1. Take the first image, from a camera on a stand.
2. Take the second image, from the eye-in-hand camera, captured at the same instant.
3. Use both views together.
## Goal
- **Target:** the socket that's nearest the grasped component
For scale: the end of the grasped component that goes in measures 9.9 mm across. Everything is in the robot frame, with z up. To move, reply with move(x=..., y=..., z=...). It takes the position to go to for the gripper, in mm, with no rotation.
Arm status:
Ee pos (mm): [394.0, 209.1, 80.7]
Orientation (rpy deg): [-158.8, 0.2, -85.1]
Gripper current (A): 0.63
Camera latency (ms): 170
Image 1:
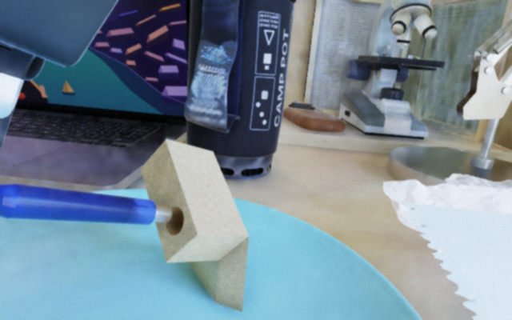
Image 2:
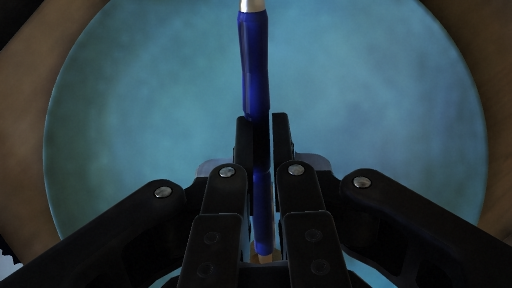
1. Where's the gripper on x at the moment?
394.0 mm
